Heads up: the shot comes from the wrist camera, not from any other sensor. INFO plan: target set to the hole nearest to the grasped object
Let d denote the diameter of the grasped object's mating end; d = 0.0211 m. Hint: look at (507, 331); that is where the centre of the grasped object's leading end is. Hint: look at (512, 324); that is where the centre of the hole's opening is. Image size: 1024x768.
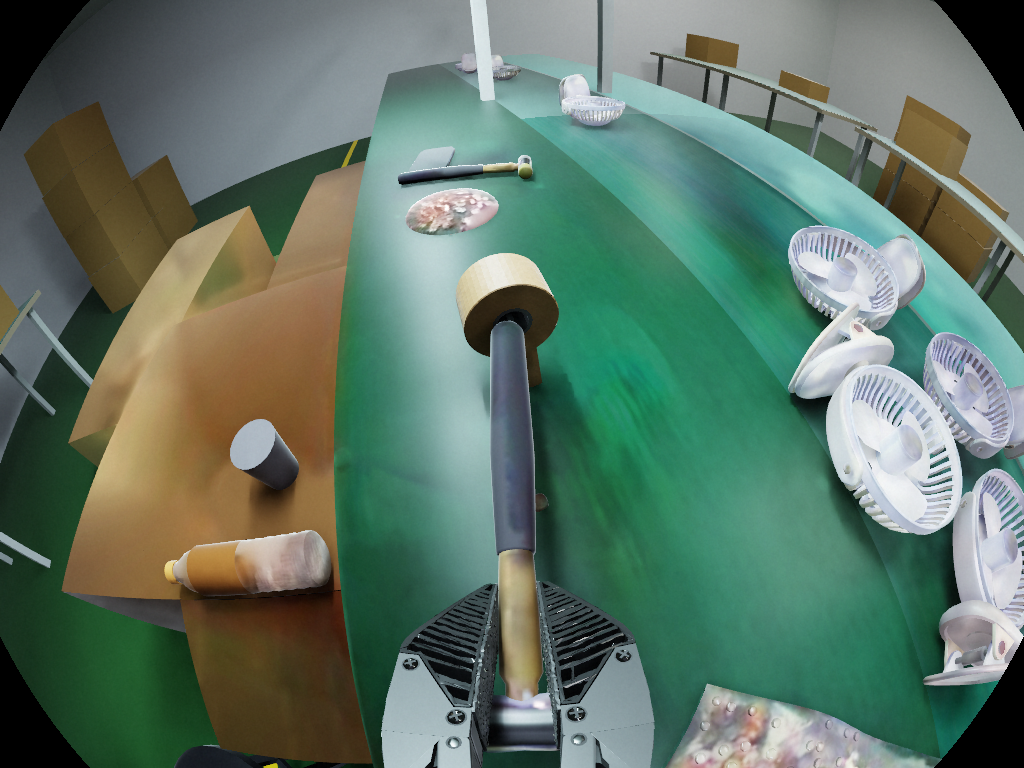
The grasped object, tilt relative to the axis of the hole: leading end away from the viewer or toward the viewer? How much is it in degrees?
Away, 9°
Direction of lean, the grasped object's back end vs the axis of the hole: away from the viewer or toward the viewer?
Toward
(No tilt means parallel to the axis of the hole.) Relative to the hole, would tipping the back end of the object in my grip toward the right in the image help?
Yes
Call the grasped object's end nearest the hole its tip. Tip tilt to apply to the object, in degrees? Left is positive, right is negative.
+11°
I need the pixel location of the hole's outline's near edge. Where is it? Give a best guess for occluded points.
(508, 312)
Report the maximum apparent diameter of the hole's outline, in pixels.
33 px
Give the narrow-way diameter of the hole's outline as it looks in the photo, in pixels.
24 px
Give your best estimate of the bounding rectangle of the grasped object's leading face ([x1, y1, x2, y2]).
[492, 319, 521, 342]
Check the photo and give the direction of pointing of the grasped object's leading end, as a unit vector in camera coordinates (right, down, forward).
[-0.03, -0.72, 0.70]
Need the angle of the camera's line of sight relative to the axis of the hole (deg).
44°
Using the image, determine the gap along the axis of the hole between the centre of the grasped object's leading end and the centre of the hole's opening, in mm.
5.1 mm
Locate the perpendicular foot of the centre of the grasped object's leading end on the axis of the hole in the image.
(514, 329)
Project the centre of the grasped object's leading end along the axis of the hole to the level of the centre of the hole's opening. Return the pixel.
(505, 326)
